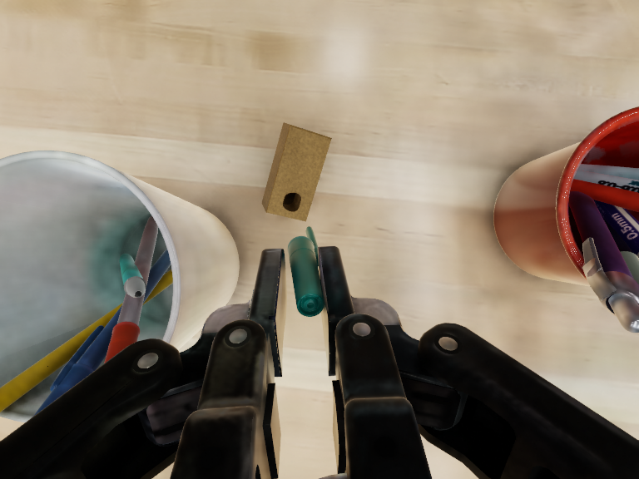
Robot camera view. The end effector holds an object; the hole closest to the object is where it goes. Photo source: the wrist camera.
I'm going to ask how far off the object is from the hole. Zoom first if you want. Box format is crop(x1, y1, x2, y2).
crop(250, 170, 350, 270)
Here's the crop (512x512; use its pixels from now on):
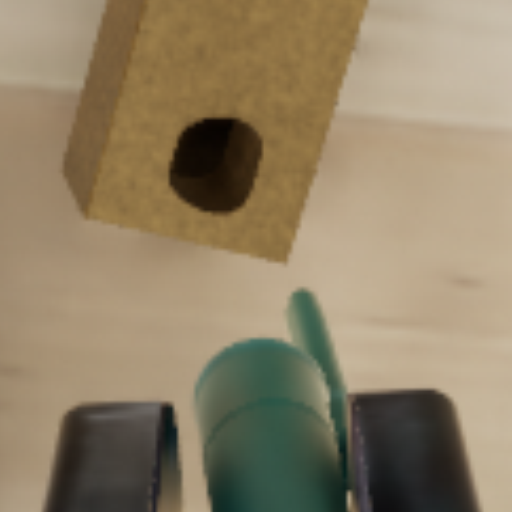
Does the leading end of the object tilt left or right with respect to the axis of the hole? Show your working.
Leading end at (300, 303)
30 mm back along its center line: (333, 458)
If it were straight, that would be at (400, 441)
The difference has a component of 66.3 px left
At about 13.91 px/mm, that's 66.3 / 13.91 = 4.8 mm
Its rear end leans asin(4.8 / 30) = 9° that way, so its leading end points right
=> right
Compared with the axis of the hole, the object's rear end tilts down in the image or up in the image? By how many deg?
down, 2°
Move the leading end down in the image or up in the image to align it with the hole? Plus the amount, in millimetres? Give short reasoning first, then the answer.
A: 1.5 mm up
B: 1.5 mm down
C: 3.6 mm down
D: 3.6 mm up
Leading end at (300, 303), hole at (215, 164)
Gap along the axis ≈ 32.5 mm
Pushed straight in, it lands at (224, 199)
Its miss has a component of 35.2 px down in the image
Scale that way ≈ 9.72 px/mm
Offset = 35.2 / 9.72 = 3.6 mm
=> D
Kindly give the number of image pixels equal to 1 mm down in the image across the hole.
9.8
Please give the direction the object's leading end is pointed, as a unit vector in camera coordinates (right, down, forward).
[-0.10, -0.38, 0.92]
